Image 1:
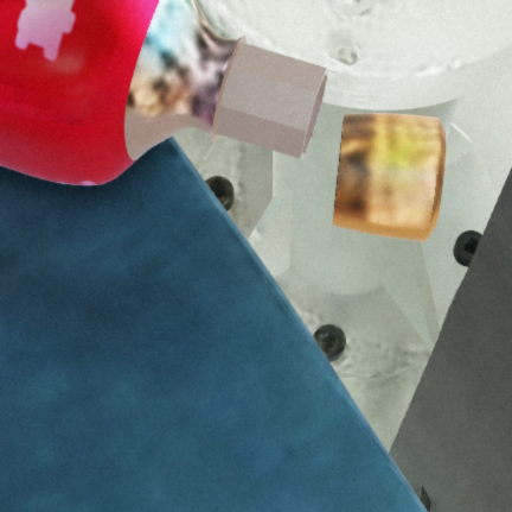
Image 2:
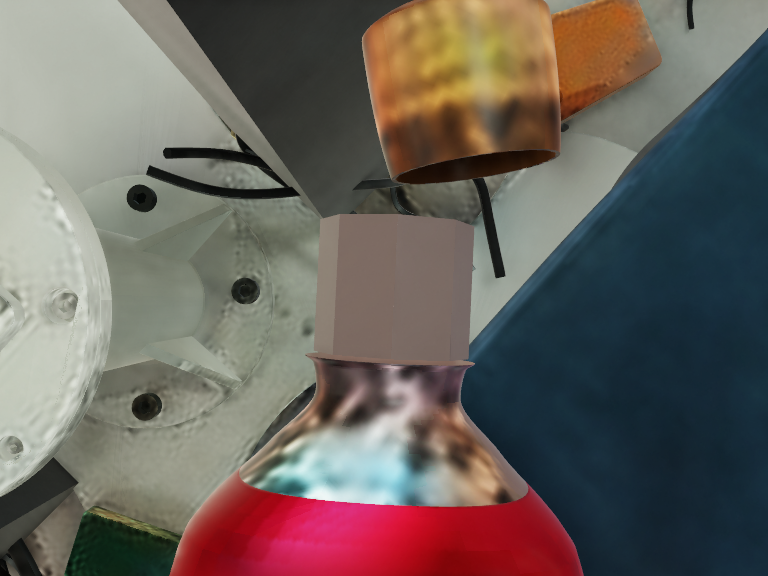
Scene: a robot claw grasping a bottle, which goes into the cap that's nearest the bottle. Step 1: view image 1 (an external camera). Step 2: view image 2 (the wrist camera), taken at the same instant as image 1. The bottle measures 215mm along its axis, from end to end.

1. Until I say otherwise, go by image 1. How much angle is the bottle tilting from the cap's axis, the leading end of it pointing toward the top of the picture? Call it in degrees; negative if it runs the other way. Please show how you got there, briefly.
Leading end at (315, 114)
50 mm back along its center line: (120, 55)
If it were straight, that would be at (111, 91)
The difference has a component of 36.9 px toward the top of the picture
At about 4.1 px/mm, that's 36.9 / 4.1 = 9.0 mm
Its back end leans asin(9.0 / 50) = 10° that way, so its leading end points toward the bottom of the picture
Answer: -10

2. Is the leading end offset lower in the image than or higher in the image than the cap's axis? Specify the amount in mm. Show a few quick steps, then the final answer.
Leading end at (315, 114), cap at (338, 169)
Gap along the axis ≈ 7.0 mm
Pushed straight in, it lands at (343, 117)
Its miss has a component of 52.3 px toward the top of the picture
Scale that way ≈ 4.06 px/mm
Offset = 52.3 / 4.06 = 12.9 mm
Answer: higher, 12.9 mm

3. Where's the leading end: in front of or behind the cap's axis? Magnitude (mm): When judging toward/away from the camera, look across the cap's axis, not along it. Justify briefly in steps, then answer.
Image 1: leading end at (315, 114), cap at (338, 169)
Image 2: leading end at (397, 222), cap at (475, 167)
Let g be the gap along the axis, d the offset away from image 1's camera, and s the offset downward in image 1
s ≈ -12.9 mm
In image 1 it looks 7.1 mm out along the axis: 1.0 g + 0.01 d = 7.1
In image 2 it looks -13.6 mm across the axis (right is positive): -0.5 d + 0.86 s = -13.6
Solving: g = 7.0 mm, d = 5.0 mm
Answer: behind, 5.0 mm

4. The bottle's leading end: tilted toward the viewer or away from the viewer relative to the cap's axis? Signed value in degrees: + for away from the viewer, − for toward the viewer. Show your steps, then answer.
If it were straight, the bottle would be seen about 91° from end-on
It's seen about 95° from end-on
Its back end leans 95 - 91 = 4° away from the viewer, so its leading end points toward the viewer
Answer: -4

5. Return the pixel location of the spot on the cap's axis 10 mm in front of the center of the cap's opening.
(297, 165)

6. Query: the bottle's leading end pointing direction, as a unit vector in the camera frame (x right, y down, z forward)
[0.96, 0.29, 0.04]

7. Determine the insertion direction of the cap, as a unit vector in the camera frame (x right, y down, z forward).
[0.99, 0.10, 0.10]

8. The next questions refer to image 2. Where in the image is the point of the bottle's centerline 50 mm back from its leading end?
(380, 531)

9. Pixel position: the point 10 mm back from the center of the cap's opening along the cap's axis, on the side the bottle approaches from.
(483, 228)

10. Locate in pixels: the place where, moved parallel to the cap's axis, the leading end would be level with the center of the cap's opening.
(391, 179)

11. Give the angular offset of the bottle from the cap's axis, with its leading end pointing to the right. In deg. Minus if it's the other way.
11

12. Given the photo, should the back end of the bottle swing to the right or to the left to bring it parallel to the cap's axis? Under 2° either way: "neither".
right

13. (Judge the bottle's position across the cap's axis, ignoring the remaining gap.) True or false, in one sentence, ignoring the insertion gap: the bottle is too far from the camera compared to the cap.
False, it is not too far from the camera.

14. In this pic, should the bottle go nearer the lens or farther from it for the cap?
Farther
